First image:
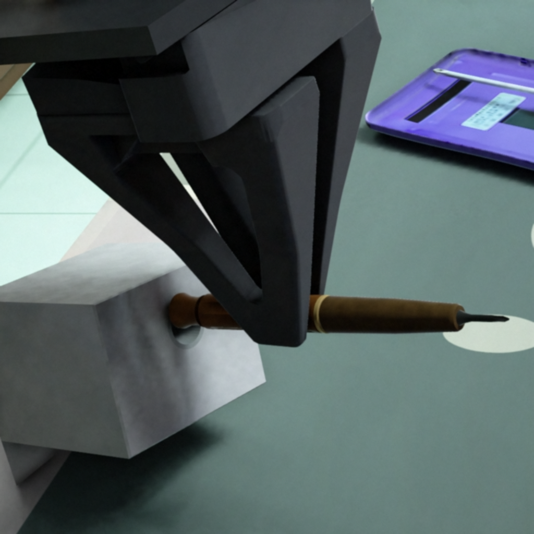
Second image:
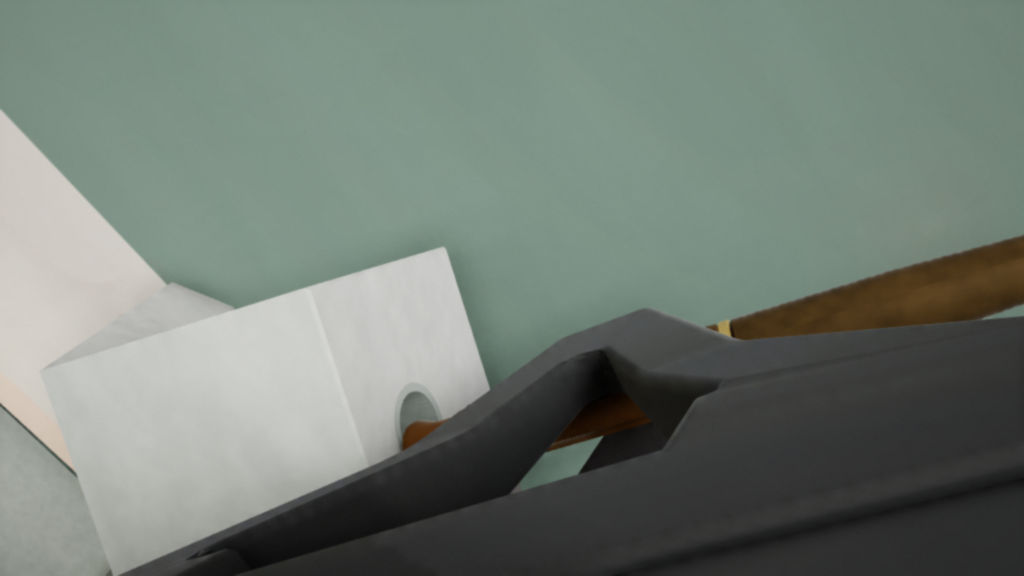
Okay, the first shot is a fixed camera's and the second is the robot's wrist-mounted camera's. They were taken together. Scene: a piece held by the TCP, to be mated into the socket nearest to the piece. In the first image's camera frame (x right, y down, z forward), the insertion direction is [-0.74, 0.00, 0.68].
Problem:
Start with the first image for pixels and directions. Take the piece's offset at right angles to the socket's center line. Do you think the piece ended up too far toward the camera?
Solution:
Yes
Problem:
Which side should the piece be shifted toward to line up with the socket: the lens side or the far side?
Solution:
the far side
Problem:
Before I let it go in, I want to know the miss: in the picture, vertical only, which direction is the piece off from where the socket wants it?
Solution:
Up
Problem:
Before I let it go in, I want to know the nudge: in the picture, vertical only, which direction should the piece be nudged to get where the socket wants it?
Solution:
Down
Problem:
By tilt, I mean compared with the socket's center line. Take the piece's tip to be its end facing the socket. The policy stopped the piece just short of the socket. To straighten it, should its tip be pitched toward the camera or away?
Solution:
Its tip should be pitched away from the camera.
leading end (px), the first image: (179, 310)
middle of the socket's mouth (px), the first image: (186, 323)
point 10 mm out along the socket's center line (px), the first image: (212, 324)
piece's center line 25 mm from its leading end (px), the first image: (253, 312)
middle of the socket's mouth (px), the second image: (420, 427)
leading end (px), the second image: (419, 454)
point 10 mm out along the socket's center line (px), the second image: (477, 415)
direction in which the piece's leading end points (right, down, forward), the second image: [-0.87, 0.33, 0.37]
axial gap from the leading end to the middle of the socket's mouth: 1.4 mm
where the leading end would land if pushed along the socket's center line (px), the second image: (411, 455)
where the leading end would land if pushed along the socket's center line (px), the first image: (175, 310)
